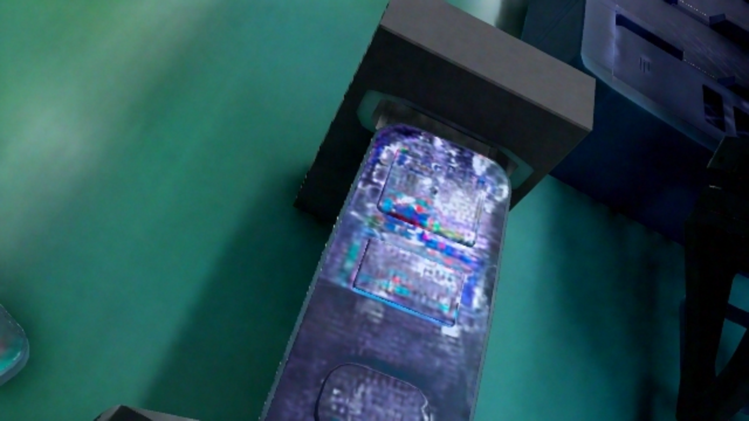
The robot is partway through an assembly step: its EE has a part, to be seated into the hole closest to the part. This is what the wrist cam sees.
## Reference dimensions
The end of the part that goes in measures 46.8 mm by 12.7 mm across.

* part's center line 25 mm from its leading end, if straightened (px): (429, 205)
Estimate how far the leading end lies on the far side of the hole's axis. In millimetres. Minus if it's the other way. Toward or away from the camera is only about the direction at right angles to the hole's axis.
0
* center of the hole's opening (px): (443, 142)
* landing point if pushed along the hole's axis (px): (446, 143)
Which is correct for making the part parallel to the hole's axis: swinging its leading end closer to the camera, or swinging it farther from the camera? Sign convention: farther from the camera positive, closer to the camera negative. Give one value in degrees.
-2.2
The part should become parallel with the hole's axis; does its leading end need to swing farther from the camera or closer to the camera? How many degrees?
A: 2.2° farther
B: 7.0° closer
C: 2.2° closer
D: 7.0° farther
C
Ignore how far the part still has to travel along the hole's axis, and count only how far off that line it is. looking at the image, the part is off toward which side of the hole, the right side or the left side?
the right side
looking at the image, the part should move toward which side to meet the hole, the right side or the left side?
the left side
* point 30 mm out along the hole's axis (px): (425, 211)
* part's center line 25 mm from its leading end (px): (429, 203)
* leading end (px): (445, 148)
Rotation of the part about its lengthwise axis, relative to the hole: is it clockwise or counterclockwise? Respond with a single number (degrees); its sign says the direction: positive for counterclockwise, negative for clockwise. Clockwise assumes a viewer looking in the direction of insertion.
5.8
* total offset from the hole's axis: 1 mm
